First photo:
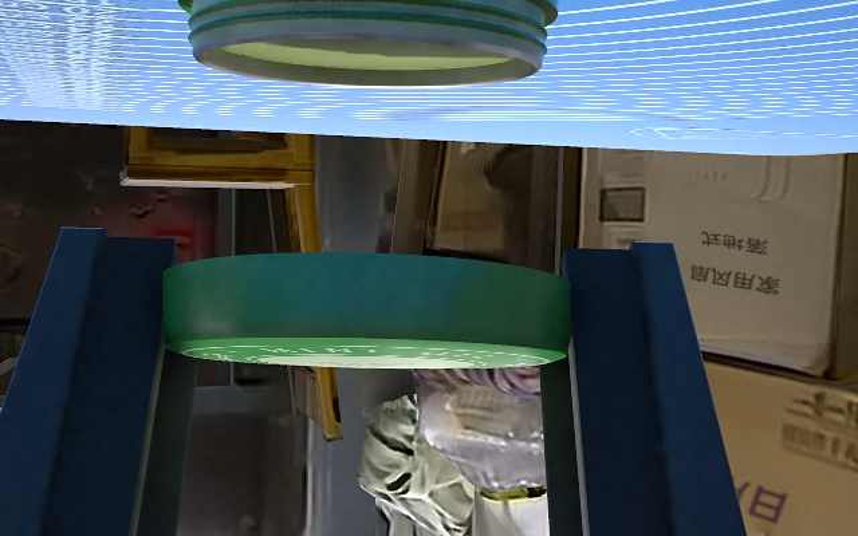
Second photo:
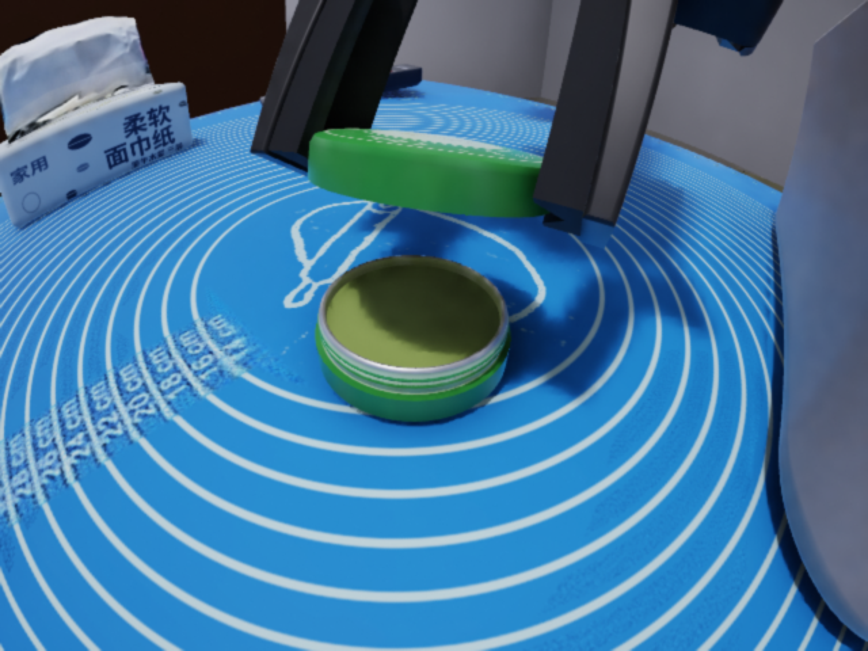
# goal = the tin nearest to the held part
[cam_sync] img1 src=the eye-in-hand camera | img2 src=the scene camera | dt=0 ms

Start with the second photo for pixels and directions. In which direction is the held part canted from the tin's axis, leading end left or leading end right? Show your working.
Leading end at (431, 184)
10 mm back along its center line: (438, 132)
If it were straight, that would be at (433, 134)
The difference has a component of 4.6 px right
At about 5.5 px/mm, that's 4.6 / 5.5 = 0.8 mm
Its tail end leans asin(0.8 / 10) = 5° that way, so its leading end points left
Answer: left

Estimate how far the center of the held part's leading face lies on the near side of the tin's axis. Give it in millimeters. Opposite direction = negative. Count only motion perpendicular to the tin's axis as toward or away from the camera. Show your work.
The second photo: leading end at (431, 184), tin at (413, 302)
The first photo: leading end at (369, 284), tin at (369, 68)
Let g be the gap along the axis, d the offset away from the second photo's camera, and s the offset to the right in the second photo
s ≈ 2.5 mm
In the second photo it looks 22.5 mm out along the axis: 0.8 g + 0.6 d - 0.01 s = 22.5
In the first photo it looks 24.4 mm out along the axis: 0.99 g - 0.12 d - 0.06 s = 24.4
Solving: g = 25.3 mm, d = 3.9 mm
Answer: -3.9

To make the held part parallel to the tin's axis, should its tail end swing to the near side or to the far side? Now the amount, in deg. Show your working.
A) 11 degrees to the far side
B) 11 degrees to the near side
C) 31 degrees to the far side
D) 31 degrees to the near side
If it were straight, the held part would be seen about 69° from end-on
It's seen about 80° from end-on
Its tail end leans 80 - 69 = 11° to the far side, so its leading end points to the near side
Answer: B

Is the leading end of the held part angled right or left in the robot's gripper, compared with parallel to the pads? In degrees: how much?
0 degrees
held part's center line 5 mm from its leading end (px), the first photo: (368, 327)
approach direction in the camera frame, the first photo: [0.02, -1.00, -0.06]
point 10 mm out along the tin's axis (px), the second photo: (414, 262)
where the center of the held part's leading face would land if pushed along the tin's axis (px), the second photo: (425, 292)
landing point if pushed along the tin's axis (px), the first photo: (373, 62)

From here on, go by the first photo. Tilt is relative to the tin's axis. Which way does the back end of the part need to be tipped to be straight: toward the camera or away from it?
The back end needs to be tipped away from the camera.

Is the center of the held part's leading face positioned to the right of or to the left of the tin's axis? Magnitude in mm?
0.5 mm right

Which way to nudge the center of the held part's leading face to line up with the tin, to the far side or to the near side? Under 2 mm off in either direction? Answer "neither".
far side

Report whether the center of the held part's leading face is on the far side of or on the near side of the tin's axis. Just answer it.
near side
